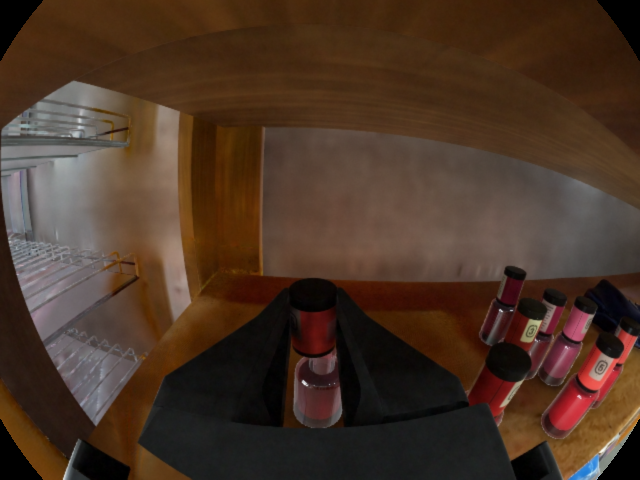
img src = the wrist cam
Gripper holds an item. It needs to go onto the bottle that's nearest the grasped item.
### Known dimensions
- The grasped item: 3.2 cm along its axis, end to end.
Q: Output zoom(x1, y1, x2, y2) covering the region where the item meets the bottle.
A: zoom(250, 260, 360, 370)
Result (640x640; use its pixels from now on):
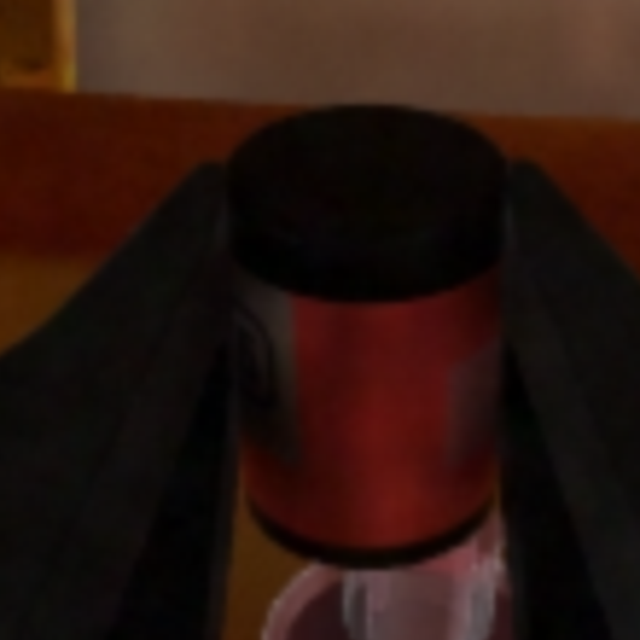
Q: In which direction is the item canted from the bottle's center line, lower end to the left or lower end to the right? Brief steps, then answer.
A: Lower end at x=370, y=484
30 mm back along its center line: x=366, y=183
If it were straight, that would be at x=388, y=179
The difference has a component of 20.7 px to the left
At about 13.24 px/mm, that's 20.7 / 13.24 = 1.6 mm
Its upper end leans asin(1.6 / 30) = 3° that way, so its lower end points to the right
Answer: Right
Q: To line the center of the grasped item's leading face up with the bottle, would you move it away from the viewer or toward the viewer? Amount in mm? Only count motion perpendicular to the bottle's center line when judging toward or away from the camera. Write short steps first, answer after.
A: Lower end at x=370, y=484, bottle at x=426, y=524
Gap along the axis ≈ 2.1 mm
Pushed straight on, it lands at x=368, y=503
Its miss has a component of 17.2 px away from the viewer
Scale that way ≈ 7.4 px/mm
Offset = 17.2 / 7.4 = 2.3 mm
Answer: 2.3 mm toward
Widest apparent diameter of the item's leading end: 253 px
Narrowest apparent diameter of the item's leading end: 161 px
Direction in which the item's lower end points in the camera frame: [0.00, 0.95, 0.30]
